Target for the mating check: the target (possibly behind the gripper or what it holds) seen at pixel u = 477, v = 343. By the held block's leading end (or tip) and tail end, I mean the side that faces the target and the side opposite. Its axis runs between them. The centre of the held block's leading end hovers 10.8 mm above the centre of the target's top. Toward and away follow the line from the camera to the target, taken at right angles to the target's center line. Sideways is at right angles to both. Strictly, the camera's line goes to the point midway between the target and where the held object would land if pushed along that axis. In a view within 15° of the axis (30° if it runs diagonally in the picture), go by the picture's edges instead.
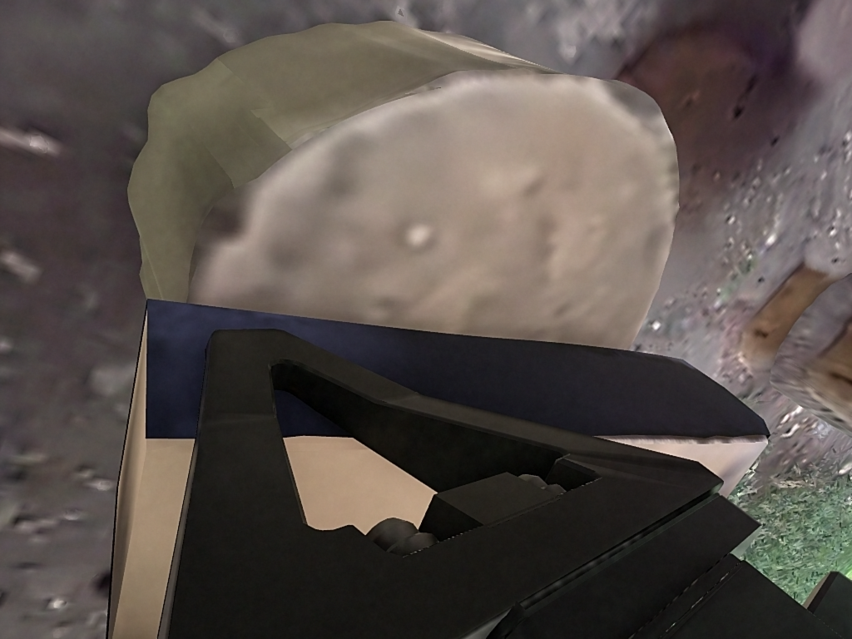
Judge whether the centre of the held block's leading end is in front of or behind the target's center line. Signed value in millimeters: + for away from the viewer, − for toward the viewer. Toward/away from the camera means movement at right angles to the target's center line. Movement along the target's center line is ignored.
6.0
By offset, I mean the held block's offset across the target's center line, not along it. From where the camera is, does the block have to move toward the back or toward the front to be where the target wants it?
front
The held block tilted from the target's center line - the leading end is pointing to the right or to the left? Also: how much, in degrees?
right, 0.8 deg
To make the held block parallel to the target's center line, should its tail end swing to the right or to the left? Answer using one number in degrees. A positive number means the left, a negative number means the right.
-0.8
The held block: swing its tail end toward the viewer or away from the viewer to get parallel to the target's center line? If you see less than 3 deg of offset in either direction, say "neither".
away
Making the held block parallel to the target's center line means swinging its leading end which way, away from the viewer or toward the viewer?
toward
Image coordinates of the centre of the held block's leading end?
(465, 405)
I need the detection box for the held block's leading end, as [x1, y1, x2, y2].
[116, 287, 679, 485]
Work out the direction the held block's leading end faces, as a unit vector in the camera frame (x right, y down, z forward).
[-0.41, -0.48, 0.77]
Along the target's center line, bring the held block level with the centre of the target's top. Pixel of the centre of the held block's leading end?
(447, 384)
